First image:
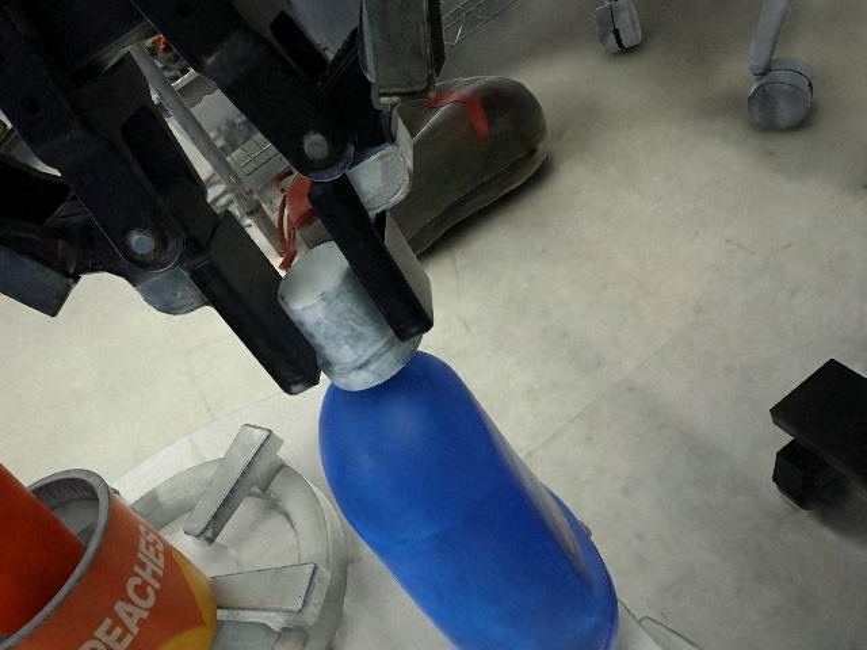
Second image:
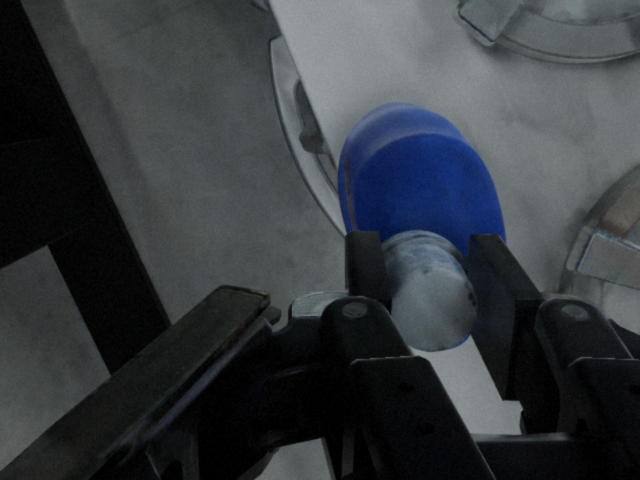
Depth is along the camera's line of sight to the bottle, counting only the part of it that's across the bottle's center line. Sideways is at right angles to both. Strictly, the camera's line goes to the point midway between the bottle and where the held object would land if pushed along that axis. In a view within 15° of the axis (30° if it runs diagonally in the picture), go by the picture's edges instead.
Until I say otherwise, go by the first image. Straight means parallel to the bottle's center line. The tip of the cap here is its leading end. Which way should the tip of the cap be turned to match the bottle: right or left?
Left
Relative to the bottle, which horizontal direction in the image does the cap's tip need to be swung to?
Left
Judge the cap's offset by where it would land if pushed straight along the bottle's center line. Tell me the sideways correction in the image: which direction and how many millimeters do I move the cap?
Left, 8.1 mm
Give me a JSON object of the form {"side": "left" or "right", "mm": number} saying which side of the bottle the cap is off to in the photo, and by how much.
{"side": "right", "mm": 8.1}
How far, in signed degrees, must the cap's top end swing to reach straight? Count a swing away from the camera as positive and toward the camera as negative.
-2°
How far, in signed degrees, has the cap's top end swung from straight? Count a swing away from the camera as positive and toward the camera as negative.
+2°
